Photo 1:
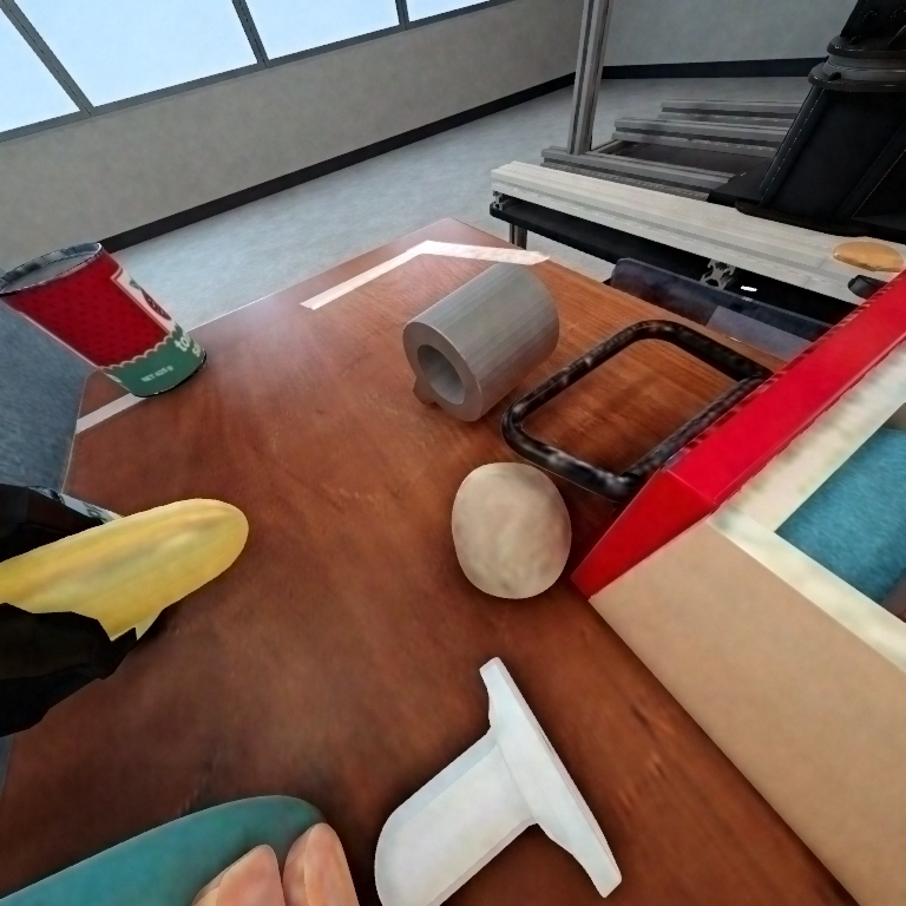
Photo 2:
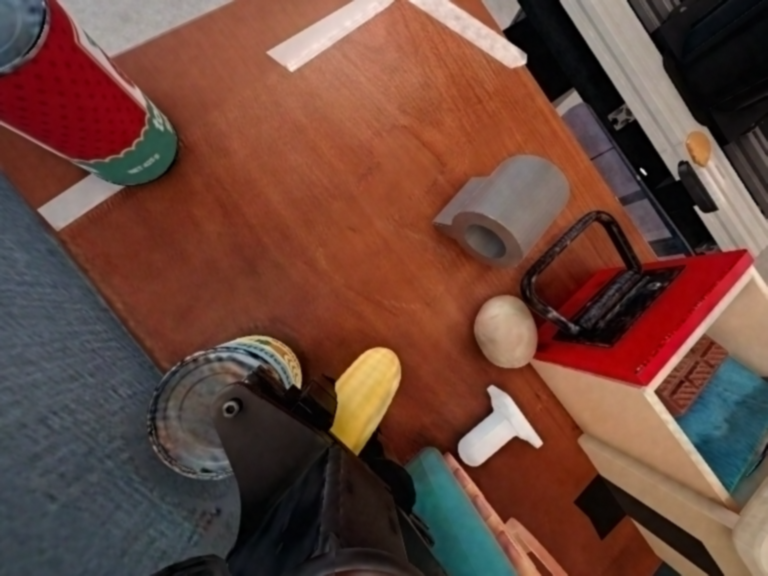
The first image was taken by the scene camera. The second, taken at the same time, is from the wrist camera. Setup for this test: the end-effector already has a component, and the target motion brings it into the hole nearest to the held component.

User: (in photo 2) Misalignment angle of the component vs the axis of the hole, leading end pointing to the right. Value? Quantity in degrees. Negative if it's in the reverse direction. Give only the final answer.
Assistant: -4

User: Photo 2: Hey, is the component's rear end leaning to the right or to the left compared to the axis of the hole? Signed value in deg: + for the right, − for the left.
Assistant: +4

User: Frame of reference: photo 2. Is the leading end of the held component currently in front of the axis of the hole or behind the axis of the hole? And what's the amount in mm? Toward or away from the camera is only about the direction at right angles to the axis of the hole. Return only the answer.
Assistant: In front, 2.9 mm

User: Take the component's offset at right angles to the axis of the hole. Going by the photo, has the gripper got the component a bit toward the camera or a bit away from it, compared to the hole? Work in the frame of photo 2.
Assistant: A bit toward the camera, 2.9 mm.

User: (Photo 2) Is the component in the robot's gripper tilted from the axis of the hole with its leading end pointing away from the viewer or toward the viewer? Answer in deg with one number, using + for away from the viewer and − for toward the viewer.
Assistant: +21

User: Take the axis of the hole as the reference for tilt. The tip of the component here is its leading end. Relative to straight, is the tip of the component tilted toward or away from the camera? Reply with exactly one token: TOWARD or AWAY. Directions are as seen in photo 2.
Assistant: AWAY
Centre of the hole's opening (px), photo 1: (440, 376)
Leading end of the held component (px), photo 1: (245, 517)
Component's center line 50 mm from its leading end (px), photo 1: (39, 609)
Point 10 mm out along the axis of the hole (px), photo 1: (424, 388)
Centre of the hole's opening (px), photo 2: (483, 242)
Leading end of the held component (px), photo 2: (391, 352)
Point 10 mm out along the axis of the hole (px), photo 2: (475, 252)
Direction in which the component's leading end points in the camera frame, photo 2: [0.57, -0.65, 0.51]
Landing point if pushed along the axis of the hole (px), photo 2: (485, 240)
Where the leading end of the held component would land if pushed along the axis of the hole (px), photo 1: (438, 370)

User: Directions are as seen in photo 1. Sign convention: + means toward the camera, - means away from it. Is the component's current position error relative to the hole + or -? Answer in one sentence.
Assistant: The error is +.

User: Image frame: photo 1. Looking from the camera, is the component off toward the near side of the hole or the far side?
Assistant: Near side

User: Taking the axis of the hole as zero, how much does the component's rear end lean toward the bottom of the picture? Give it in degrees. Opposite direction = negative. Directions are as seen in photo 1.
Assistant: -16

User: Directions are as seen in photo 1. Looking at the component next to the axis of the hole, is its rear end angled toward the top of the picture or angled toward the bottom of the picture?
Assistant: Up
